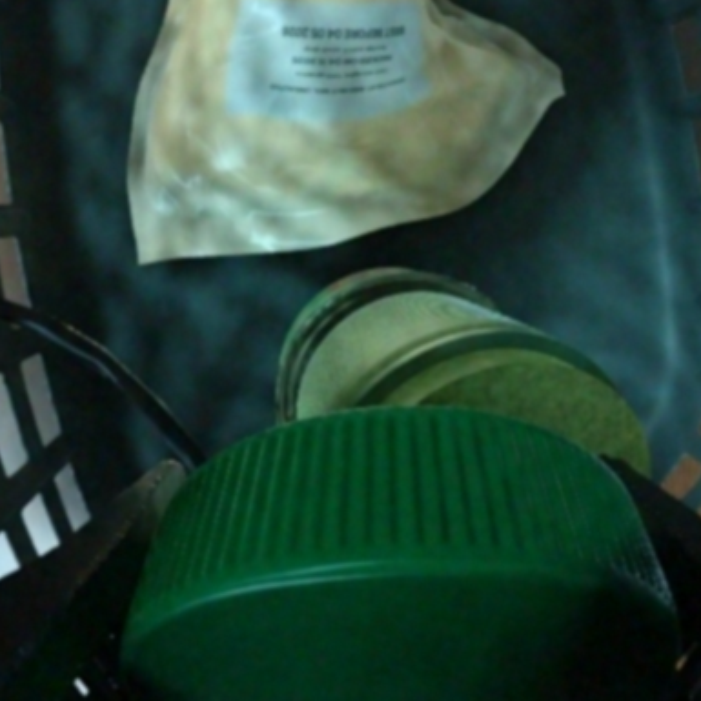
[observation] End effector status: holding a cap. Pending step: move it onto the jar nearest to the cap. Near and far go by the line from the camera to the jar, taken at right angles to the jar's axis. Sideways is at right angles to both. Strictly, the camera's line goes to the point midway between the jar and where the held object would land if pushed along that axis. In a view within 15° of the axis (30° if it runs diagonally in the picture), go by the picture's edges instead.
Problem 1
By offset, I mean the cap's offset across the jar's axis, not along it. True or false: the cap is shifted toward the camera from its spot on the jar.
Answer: True
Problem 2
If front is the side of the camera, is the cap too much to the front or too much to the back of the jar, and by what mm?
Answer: Too much to the front, 12.1 mm.
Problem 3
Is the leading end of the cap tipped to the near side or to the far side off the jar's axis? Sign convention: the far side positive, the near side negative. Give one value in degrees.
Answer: -13
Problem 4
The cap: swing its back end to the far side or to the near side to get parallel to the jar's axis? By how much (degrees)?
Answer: Near side, 13°
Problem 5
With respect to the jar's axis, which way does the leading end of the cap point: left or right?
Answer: Right
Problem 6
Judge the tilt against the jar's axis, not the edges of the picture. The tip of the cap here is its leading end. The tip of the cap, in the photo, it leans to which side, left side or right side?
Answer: right
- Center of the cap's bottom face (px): (398, 593)
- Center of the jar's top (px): (509, 526)
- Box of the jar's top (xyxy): [337, 361, 653, 655]
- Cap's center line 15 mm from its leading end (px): (402, 688)
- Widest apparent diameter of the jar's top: 339 px
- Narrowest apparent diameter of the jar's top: 264 px
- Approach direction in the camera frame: [-0.15, -0.07, 0.99]
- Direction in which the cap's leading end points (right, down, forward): [0.00, -0.39, 0.92]
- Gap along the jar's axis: 17.6 mm
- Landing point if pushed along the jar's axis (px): (377, 531)
